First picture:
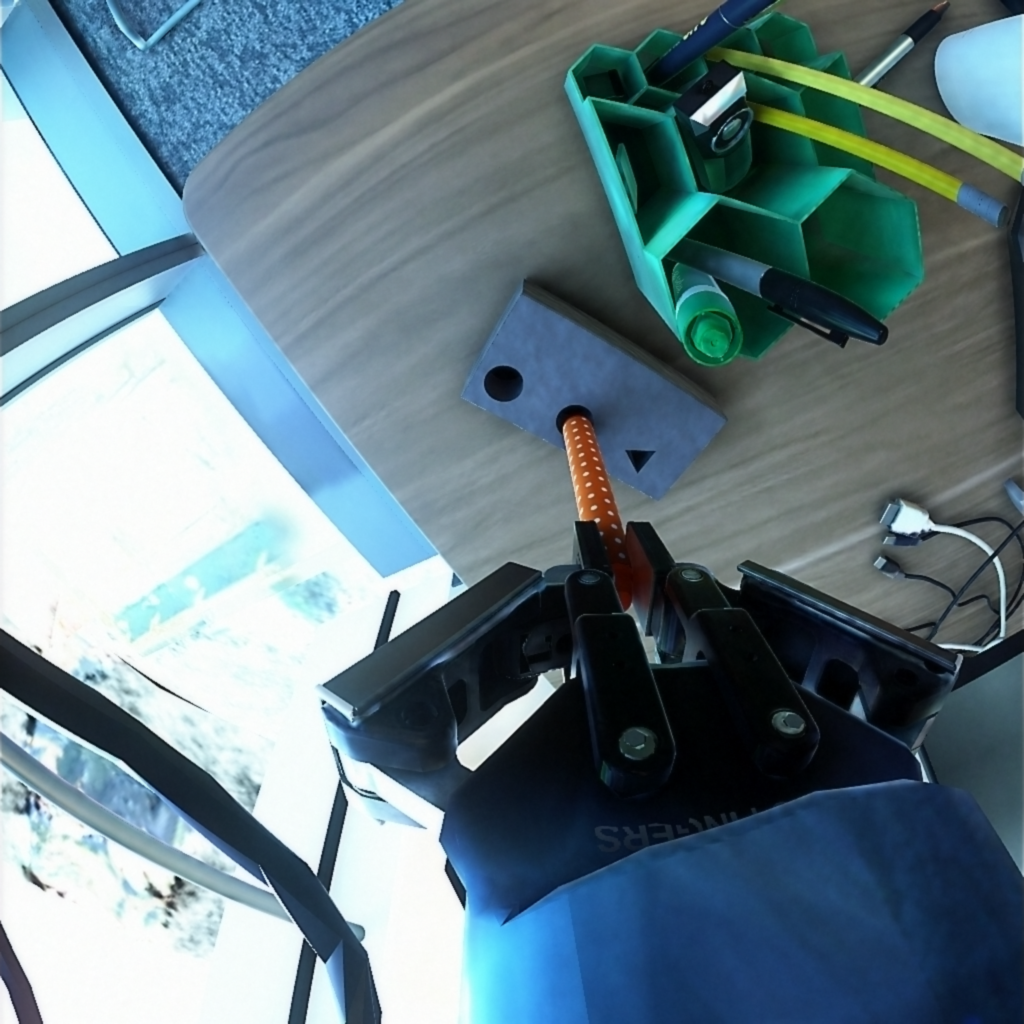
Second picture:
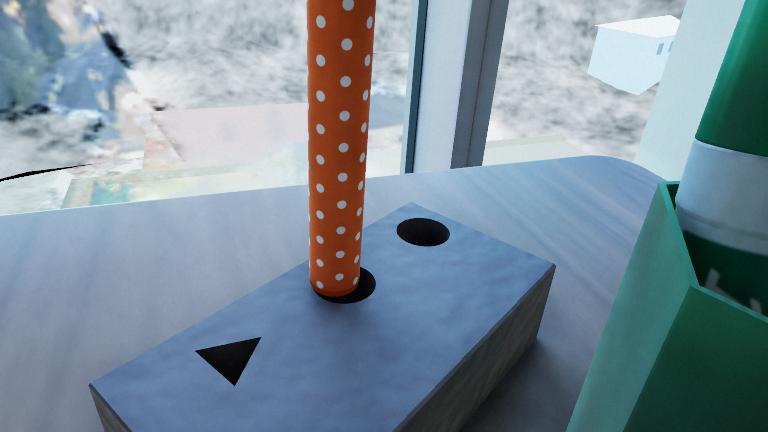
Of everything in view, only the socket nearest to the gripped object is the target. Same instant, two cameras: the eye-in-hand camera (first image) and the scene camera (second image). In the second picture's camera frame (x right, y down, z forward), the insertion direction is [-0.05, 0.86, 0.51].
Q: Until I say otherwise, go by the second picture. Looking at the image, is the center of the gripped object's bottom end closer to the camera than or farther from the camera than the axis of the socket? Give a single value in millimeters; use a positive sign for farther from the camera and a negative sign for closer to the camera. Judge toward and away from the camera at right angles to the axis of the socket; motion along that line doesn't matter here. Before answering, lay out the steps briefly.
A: The second picture: leading end at [334, 281], socket at [344, 282]
The first picture: leading end at [577, 428], socket at [574, 422]
Let g be the gap along the axis, d the offset away from the second picture's camera, and s the offset to the right in the second picture
s ≈ -2.8 mm
In the second picture it looks 0.4 mm out along the axis: 0.79 g + 0.62 d + 0.01 s = 0.4
In the first picture it looks 0.7 mm across the axis (right is positive): -1.0 d - 0.08 s = 0.7
Solving: g = 0.9 mm, d = -0.5 mm
Answer: -0.5

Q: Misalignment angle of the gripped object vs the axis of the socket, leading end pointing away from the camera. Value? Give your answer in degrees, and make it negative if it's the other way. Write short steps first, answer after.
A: If it were straight, the gripped object would be seen about 52° from end-on
It's seen about 49° from end-on
Its rear end leans 52 - 49 = 3° closer to the camera, so its leading end points farther from the camera
Answer: 3

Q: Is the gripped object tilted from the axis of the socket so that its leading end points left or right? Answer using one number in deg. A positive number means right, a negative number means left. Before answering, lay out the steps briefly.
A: Leading end at [334, 281]
50 mm back along its center line: [338, 116]
If it were straight, that would be at [334, 112]
The difference has a component of 3.9 px right
At about 4.3 px/mm, that's 3.9 / 4.3 = 0.9 mm
Its rear end leans asin(0.9 / 50) = 1° that way, so its leading end points left
Answer: -1
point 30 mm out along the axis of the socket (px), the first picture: [579, 454]
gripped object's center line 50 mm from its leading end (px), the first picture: [591, 483]
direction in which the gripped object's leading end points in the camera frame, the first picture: [-0.01, -0.58, 0.82]
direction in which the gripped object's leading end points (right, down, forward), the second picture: [-0.07, 0.83, 0.55]
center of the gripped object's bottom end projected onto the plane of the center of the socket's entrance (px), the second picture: [334, 284]
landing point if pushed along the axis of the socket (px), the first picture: [577, 427]

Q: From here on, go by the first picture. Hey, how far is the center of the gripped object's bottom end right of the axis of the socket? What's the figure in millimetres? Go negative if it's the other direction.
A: 0.7
